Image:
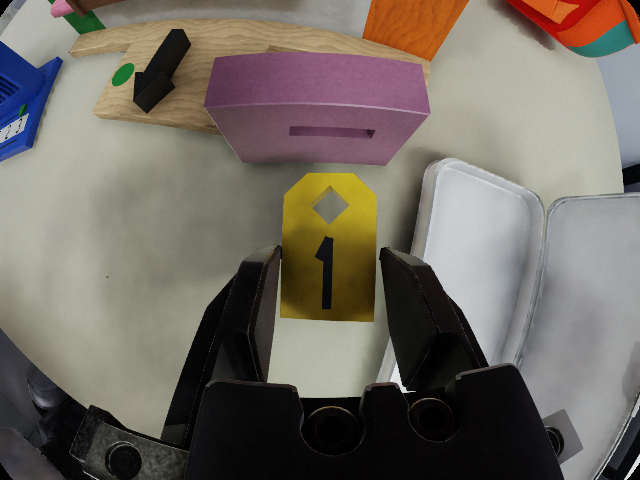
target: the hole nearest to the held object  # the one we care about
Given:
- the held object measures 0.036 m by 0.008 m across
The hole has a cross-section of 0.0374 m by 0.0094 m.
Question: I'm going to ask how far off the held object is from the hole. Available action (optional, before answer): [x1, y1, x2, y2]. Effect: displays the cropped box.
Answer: [170, 60, 440, 330]
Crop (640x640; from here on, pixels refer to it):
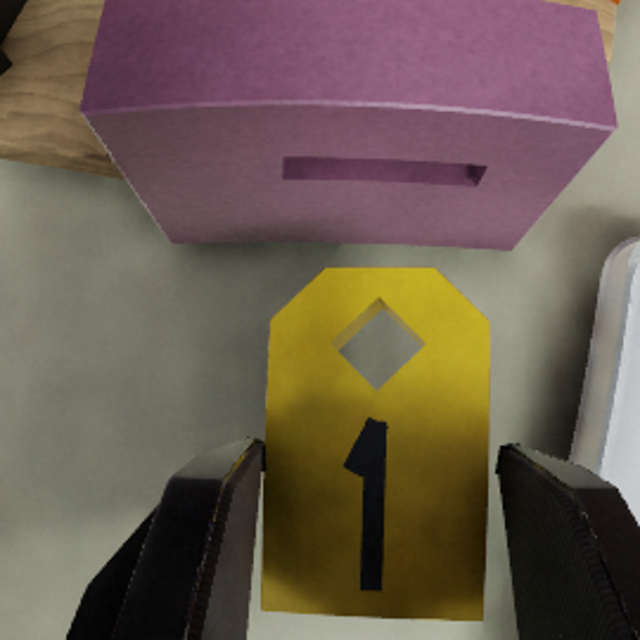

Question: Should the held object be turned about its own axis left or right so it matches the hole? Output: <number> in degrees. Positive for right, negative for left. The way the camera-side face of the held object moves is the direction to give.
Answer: +9

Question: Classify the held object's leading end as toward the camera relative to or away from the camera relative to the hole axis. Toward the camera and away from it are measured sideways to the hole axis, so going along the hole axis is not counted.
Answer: Toward

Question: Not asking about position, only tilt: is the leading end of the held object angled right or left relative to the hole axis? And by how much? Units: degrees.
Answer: 1° right

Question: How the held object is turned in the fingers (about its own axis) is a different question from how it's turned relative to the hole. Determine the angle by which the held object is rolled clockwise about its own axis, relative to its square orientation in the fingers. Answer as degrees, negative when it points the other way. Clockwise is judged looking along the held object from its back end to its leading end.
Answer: -9
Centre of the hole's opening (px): (382, 170)
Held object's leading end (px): (381, 273)
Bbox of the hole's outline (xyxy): [278, 157, 488, 187]
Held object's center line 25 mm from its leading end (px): (377, 419)
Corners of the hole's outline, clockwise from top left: (278, 157), (488, 165), (476, 187), (282, 179)
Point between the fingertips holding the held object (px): (375, 467)
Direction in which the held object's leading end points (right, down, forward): [0.03, -1.00, 0.07]
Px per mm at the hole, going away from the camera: 2.4
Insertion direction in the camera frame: [0.01, -1.00, 0.06]
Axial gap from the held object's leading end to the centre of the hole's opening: 21.0 mm
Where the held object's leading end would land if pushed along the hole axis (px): (381, 163)
